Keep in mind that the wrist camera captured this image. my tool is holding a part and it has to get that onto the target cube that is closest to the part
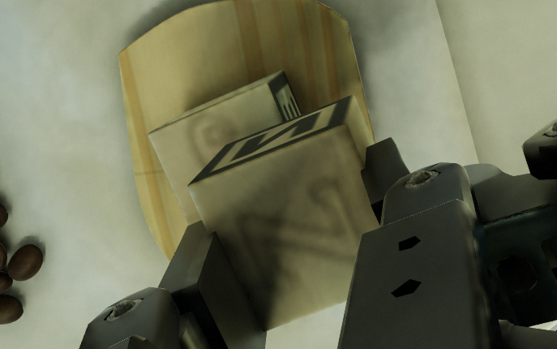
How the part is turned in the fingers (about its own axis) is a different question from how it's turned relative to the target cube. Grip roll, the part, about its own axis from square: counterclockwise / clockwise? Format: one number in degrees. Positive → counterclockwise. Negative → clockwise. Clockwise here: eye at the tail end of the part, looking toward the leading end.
-1
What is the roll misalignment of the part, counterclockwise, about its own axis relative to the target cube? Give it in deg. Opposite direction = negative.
-1
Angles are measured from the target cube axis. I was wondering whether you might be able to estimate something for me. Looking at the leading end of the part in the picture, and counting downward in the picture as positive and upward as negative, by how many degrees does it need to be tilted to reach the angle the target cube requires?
+2°
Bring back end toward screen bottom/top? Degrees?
Toward screen top, 2°
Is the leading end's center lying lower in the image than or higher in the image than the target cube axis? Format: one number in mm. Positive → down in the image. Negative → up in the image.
2
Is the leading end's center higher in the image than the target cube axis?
No
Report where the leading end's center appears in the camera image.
(315, 183)
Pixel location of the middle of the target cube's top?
(232, 168)
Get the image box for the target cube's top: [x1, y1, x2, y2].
[143, 81, 321, 253]
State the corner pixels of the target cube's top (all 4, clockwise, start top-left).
(143, 134), (266, 81), (321, 203), (200, 253)
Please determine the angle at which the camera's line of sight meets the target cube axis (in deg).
16
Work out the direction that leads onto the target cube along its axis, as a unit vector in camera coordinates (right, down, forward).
[0.00, -0.14, 0.99]
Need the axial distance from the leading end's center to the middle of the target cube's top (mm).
6
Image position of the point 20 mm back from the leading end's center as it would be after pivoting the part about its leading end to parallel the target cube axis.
(307, 208)
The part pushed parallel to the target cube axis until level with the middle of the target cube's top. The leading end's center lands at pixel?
(318, 176)
